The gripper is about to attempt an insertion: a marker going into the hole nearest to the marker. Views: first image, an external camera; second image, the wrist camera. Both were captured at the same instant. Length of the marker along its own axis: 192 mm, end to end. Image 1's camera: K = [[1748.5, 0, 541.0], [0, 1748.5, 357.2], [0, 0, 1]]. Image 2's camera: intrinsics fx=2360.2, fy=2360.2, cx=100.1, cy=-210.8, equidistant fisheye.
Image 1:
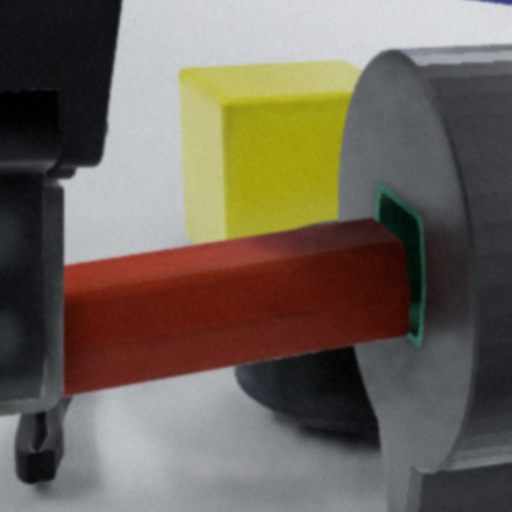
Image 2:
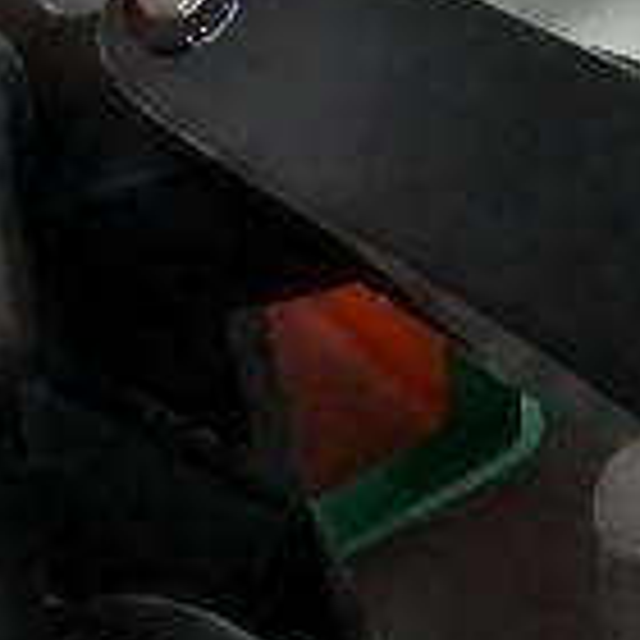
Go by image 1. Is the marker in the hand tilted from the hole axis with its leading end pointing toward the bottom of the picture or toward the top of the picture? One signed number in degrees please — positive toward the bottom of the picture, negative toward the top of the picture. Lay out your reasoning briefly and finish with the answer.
Leading end at [390, 275]
30 mm back along its center line: [220, 304]
If it were straight, that would be at [218, 292]
The difference has a component of 12.0 px toward the bottom of the picture
At about 6.03 px/mm, that's 12.0 / 6.03 = 2.0 mm
Its tail end leans asin(2.0 / 30) = 4° that way, so its leading end points toward the top of the picture
So: -4
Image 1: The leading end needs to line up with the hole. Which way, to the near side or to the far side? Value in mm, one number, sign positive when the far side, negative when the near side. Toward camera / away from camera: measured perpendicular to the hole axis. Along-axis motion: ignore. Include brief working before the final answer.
Image 1: leading end at [390, 275], hole at [399, 263]
Image 2: leading end at [346, 398], hole at [392, 403]
Let g be the gap along the axis, d the offset away from image 1's camera, and s the offset downward in image 1
s ≈ 1.8 mm
In image 1 it looks 1.6 mm out along the axis: 0.95 g + 0.31 d = 1.6
In image 2 it looks 2.1 mm across the axis (down is positive): -0.99 d - 0.15 s = 2.1
Solving: g = 2.5 mm, d = -2.4 mm
So: 2.4
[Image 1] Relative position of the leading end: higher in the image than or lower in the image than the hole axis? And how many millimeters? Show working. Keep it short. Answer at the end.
Leading end at [390, 275], hole at [399, 263]
Gap along the axis ≈ 2.5 mm
Pushed straight in, it lands at [404, 273]
Its miss has a component of 10.5 px toward the bottom of the picture
Scale that way ≈ 5.77 px/mm
Offset = 10.5 / 5.77 = 1.8 mm
So: Lower, 1.8 mm
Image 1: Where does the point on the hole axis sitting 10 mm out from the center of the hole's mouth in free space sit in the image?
[343, 269]
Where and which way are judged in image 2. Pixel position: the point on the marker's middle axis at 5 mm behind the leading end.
[313, 371]
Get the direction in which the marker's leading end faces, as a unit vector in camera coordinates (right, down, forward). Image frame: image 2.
[0.62, 0.62, 0.48]
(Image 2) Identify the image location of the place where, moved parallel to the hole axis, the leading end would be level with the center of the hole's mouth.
[362, 410]
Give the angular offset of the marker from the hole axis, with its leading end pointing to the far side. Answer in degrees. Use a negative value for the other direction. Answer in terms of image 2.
-4
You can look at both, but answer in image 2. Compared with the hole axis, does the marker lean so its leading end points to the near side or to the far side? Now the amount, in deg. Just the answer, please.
Near side, 4 deg
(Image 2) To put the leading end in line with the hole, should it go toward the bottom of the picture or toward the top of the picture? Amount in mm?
Up, 2.1 mm
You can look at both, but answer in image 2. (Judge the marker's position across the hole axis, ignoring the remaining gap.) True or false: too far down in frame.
True
